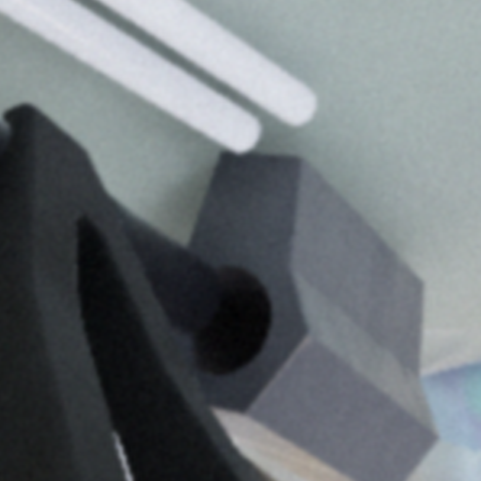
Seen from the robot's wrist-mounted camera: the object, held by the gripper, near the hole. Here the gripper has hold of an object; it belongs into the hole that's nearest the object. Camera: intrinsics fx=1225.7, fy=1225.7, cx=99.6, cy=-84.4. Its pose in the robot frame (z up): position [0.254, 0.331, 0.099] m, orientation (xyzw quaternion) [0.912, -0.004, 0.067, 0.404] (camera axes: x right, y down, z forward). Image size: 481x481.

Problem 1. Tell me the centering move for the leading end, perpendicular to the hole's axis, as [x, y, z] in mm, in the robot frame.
[3.5, 2.2, 4.6]
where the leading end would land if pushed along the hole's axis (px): (190, 298)
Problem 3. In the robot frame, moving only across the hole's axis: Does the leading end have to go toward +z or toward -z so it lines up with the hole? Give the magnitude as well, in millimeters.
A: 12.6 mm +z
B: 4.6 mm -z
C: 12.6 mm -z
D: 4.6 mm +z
D
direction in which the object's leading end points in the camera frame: [0.51, 0.51, 0.69]
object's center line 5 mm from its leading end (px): (170, 285)
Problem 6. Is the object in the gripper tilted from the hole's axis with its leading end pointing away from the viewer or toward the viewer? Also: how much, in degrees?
0°
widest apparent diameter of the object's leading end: 78 px
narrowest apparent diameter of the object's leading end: 65 px
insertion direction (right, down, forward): [0.50, 0.53, 0.68]
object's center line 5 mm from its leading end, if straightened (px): (171, 285)
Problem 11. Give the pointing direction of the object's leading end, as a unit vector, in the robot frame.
[0.56, -0.83, -0.02]
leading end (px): (187, 296)
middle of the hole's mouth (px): (221, 319)
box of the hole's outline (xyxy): [173, 265, 271, 375]
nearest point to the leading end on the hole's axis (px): (217, 316)
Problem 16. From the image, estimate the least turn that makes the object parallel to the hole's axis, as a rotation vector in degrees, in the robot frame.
[-1, -1, -1]
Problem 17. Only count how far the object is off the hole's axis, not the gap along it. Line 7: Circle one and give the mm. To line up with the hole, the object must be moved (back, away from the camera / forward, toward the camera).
Forward, toward the camera, 6.1 mm
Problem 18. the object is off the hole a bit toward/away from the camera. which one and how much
away, 6.1 mm
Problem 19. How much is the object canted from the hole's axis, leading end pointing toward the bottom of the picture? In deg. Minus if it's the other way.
-2
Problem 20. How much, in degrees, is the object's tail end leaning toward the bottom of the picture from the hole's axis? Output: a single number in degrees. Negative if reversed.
2
